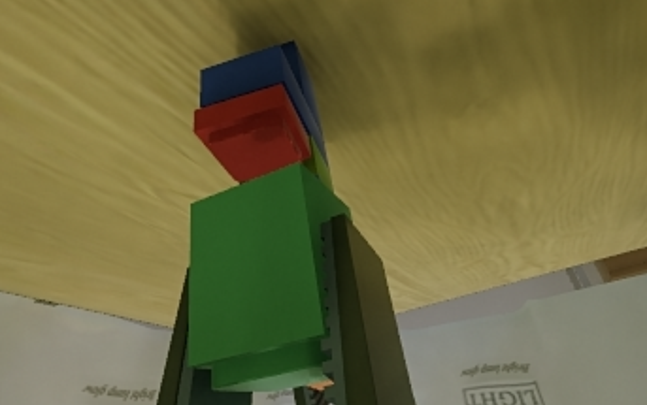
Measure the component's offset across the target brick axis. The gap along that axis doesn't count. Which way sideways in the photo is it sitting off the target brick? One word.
right
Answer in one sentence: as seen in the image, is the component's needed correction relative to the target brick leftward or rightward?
Its needed correction is leftward.
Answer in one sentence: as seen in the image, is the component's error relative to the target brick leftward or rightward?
Its error is rightward.
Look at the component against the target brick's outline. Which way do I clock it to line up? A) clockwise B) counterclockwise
A
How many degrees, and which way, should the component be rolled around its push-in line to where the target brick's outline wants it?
11° clockwise.
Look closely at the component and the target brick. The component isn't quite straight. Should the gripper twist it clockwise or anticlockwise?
clockwise
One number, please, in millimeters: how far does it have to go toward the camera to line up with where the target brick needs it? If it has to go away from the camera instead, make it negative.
-17.8 mm
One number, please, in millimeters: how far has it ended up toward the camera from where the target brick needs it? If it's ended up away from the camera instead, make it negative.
+17.8 mm
